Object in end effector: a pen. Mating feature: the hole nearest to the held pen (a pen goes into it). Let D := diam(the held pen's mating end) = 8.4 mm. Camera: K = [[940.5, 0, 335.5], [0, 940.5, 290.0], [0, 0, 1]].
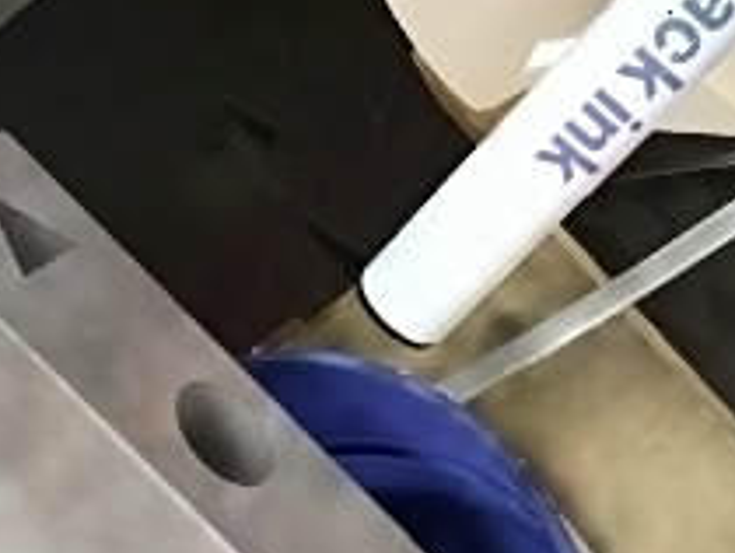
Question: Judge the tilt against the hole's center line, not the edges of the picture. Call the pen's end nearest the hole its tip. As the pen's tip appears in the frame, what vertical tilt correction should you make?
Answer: Tip tilted up
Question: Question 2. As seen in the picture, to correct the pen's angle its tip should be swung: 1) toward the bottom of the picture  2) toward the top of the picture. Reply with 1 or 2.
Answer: 2
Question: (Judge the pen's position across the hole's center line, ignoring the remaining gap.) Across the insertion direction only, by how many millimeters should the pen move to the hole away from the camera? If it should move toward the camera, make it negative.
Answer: -5 mm
